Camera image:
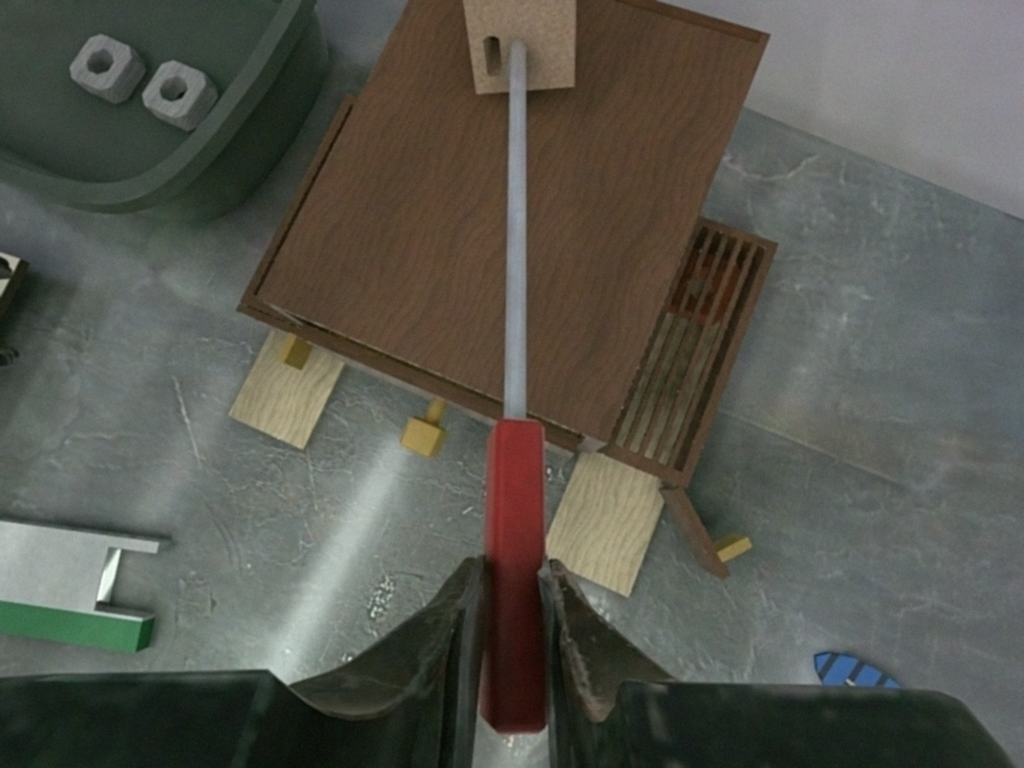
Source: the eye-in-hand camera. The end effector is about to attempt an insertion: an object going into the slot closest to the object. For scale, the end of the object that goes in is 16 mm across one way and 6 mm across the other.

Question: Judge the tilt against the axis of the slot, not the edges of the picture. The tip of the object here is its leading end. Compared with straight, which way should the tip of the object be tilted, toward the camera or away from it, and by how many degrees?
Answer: Away from the camera, 6.4°
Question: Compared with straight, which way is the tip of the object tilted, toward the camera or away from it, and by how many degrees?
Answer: Toward the camera, 6.4°
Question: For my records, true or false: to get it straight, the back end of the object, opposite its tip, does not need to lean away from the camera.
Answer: True
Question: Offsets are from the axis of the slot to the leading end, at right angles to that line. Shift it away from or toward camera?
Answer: Away
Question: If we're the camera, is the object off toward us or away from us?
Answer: toward us
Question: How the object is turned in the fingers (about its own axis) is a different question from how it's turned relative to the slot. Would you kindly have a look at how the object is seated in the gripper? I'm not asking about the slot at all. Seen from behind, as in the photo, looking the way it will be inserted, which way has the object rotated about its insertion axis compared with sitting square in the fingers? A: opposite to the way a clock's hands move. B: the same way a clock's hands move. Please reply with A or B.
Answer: B
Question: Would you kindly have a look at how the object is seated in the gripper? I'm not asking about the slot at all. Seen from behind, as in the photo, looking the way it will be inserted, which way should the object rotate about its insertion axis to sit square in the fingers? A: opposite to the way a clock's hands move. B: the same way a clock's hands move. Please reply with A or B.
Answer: A
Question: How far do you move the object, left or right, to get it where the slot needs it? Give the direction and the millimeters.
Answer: 9.6 mm left
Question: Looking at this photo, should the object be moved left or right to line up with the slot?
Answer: It should be moved left.
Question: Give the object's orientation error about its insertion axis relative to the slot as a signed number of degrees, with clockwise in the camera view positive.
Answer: 16.9°
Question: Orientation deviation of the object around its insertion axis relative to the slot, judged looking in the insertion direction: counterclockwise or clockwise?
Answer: clockwise
